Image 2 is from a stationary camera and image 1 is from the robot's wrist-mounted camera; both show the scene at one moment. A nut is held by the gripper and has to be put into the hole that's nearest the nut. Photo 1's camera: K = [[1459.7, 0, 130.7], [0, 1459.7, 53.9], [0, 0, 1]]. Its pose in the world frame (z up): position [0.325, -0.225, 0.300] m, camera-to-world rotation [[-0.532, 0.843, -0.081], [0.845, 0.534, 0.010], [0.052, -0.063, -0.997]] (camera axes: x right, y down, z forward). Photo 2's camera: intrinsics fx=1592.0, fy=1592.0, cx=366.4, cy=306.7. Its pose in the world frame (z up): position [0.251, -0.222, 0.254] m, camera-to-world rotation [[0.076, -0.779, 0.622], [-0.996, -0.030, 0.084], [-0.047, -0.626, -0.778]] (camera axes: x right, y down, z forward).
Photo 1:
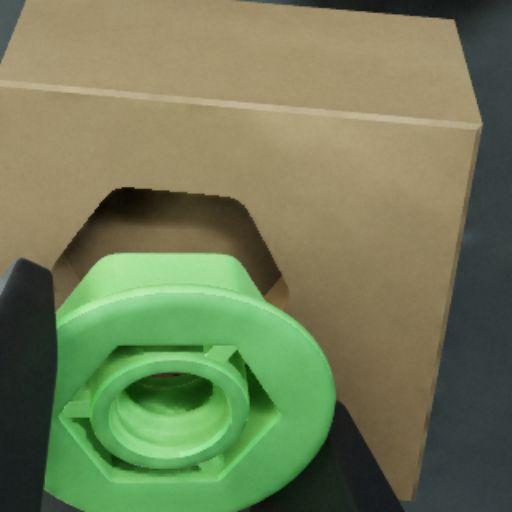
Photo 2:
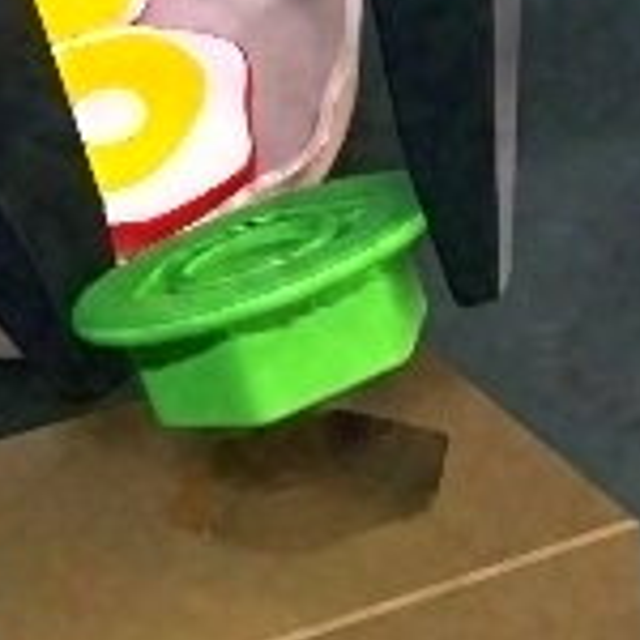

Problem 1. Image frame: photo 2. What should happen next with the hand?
Swing the nut's tail end 10° right and 6° closer to the camera, pivoting on its leading end. Shift the nut 1.6 mm farther from the camera. Then guide it straight in.
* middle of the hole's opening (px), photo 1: (169, 285)
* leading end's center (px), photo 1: (162, 334)
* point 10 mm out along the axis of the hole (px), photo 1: (163, 335)
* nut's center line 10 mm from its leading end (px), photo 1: (168, 402)
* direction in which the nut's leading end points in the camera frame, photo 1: [-0.05, -0.55, 0.83]
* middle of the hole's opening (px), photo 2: (310, 477)
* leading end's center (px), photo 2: (296, 366)
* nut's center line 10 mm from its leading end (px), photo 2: (259, 266)
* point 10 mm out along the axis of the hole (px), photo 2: (294, 382)
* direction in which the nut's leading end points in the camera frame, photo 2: [0.32, 0.91, 0.28]
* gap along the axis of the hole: 12.2 mm
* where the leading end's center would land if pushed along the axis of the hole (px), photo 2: (317, 484)
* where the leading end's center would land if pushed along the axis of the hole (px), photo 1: (170, 273)
